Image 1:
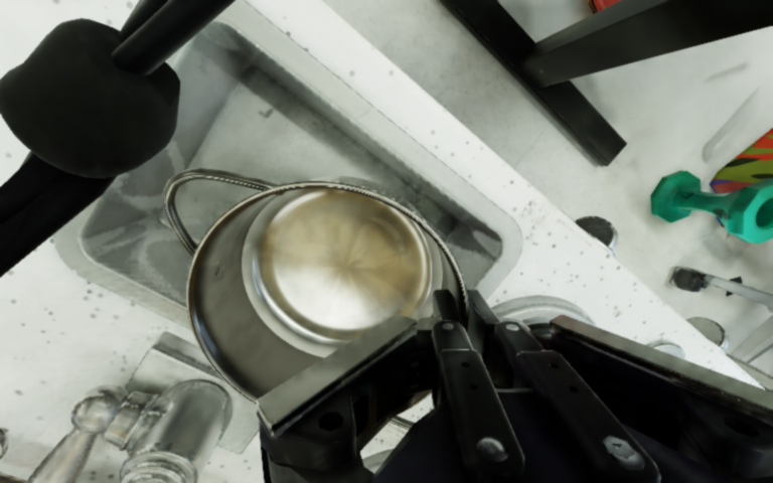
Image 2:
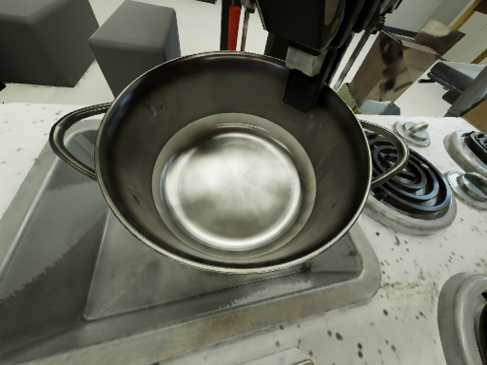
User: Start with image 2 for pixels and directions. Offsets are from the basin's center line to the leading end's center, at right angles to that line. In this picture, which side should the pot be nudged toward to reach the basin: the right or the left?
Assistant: It should be nudged toward the left.
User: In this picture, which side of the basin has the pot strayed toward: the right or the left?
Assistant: It has strayed toward the right.
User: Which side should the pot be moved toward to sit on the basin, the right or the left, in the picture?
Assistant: left
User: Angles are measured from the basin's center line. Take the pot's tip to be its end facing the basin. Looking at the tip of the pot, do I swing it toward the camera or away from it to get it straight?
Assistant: Toward
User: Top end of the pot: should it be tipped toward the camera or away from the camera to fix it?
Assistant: away
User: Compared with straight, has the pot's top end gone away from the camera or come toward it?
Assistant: Toward
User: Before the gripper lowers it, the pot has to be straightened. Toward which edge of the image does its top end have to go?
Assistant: Right
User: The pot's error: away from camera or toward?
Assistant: Away from the camera.
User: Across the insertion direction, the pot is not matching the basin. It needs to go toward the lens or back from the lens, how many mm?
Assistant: Toward the lens, 9.2 mm.
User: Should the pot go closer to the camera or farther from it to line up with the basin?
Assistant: Closer
